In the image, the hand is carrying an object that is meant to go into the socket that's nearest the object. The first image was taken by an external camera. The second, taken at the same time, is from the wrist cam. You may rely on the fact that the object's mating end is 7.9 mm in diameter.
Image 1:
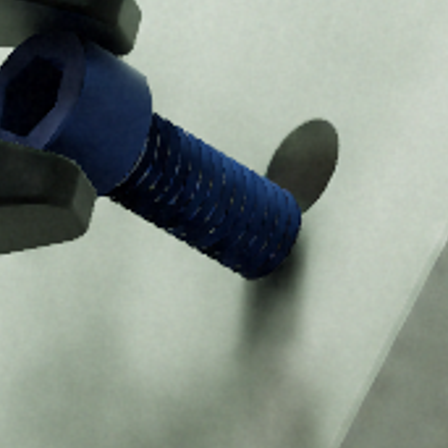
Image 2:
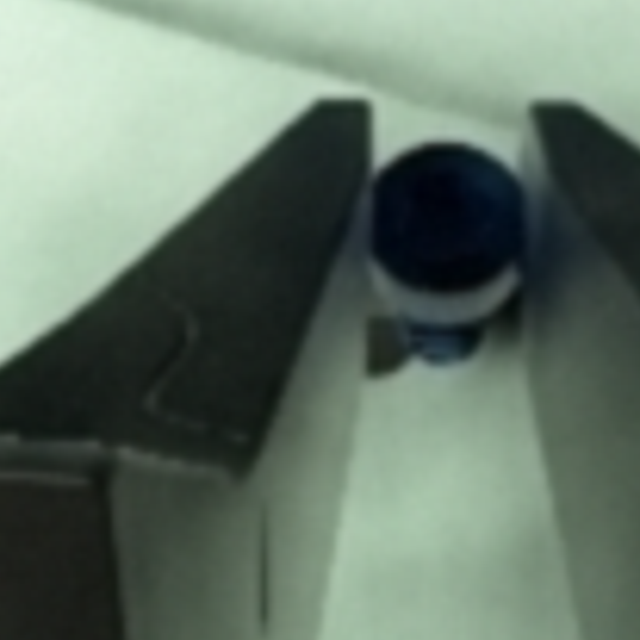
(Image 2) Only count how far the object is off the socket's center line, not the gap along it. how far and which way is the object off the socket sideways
6 mm right
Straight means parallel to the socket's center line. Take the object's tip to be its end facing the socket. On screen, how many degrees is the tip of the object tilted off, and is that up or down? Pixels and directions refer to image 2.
4°, down
